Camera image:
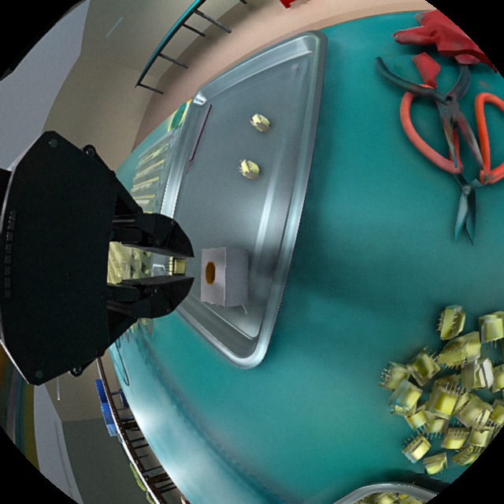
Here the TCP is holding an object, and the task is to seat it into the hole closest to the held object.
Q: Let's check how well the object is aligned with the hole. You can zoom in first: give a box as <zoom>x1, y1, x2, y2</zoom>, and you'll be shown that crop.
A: <zoom>130, 230, 230, 330</zoom>
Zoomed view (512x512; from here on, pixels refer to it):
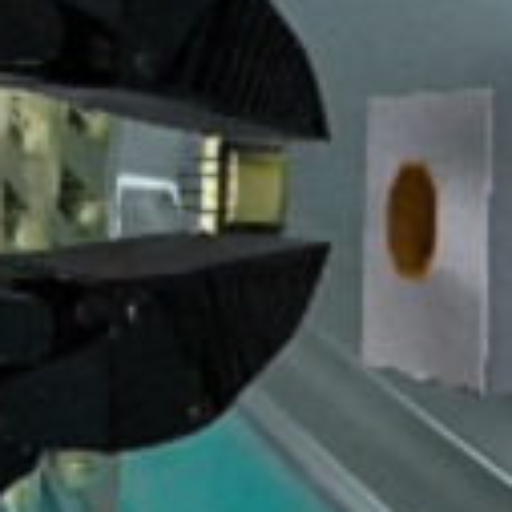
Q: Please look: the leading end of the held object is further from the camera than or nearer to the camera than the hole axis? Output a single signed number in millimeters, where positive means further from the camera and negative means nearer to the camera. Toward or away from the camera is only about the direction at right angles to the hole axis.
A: 14.6
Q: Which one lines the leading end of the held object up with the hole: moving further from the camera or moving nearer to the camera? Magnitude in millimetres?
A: Nearer, 14.6 mm
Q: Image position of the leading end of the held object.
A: (279, 188)
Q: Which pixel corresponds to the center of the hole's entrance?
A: (411, 219)
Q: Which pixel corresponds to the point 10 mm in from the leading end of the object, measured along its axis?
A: (231, 186)
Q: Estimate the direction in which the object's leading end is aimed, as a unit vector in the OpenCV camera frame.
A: [0.68, 0.08, 0.72]
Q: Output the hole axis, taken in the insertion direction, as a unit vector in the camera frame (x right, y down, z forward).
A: [0.70, 0.07, 0.71]
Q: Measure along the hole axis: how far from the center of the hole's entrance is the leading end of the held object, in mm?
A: 20.1 mm
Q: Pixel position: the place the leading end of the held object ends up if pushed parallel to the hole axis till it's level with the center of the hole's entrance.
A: (370, 192)
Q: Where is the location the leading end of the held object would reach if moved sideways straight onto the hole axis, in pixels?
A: (316, 217)
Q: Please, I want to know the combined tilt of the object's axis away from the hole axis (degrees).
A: 1.4°
